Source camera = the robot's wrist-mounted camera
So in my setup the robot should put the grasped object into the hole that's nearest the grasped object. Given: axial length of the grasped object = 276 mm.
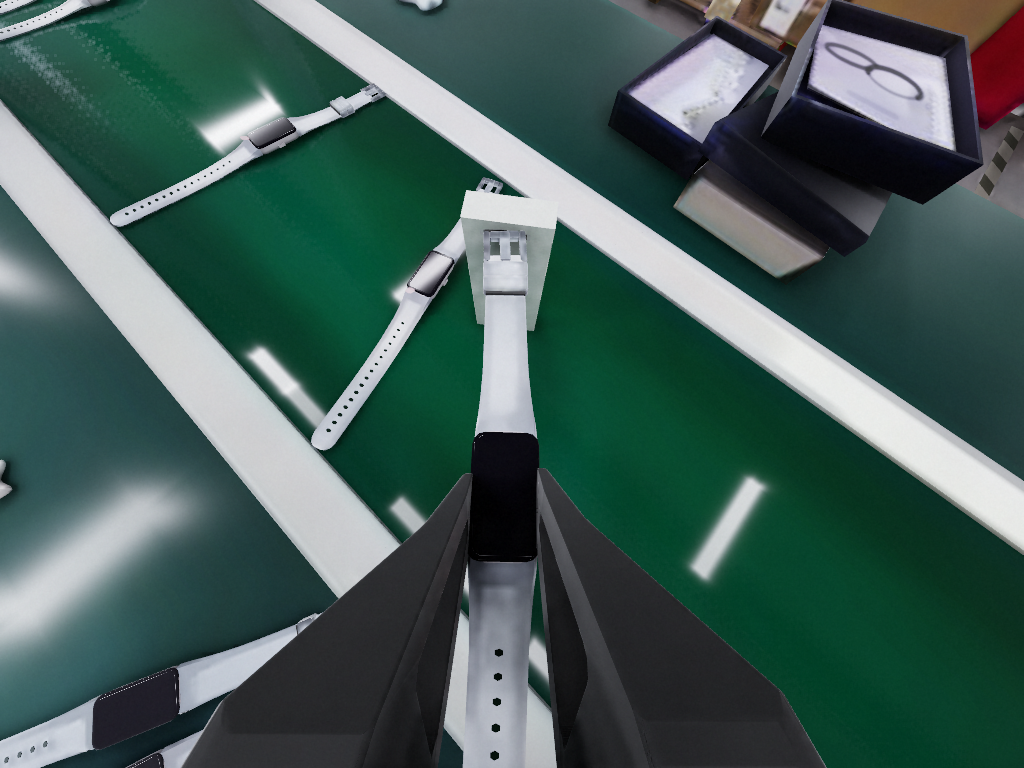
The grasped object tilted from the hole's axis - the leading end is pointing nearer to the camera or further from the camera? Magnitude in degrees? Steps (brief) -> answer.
If it were straight, the grasped object would be seen about 47° from end-on
It's seen about 45° from end-on
Its back end leans 47 - 45 = 2° nearer to the camera, so its leading end points further from the camera
Answer: Further, 2°
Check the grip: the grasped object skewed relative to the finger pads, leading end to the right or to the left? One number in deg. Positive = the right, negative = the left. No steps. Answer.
-1
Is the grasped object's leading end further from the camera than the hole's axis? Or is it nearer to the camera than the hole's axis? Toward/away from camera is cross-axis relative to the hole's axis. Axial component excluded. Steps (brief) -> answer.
Leading end at [504, 231], hole at [505, 233]
Gap along the axis ≈ 1.9 mm
Pushed straight in, it lands at [505, 228]
Its miss has a component of 5.5 px nearer to the camera
Scale that way ≈ 1.54 px/mm
Offset = 5.5 / 1.54 = 3.6 mm
Answer: Nearer
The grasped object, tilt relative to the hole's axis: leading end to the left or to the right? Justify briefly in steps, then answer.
Leading end at [504, 231]
50 mm back along its center line: [503, 321]
If it were straight, that would be at [489, 321]
The difference has a component of 14.0 px to the right
At about 2.29 px/mm, that's 14.0 / 2.29 = 6.1 mm
Its back end leans asin(6.1 / 50) = 7° that way, so its leading end points to the left
Answer: Left
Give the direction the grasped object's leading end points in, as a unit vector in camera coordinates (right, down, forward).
[0.00, -0.95, 0.32]
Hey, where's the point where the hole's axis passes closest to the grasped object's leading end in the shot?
[504, 236]
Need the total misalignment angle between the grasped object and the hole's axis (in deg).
7°
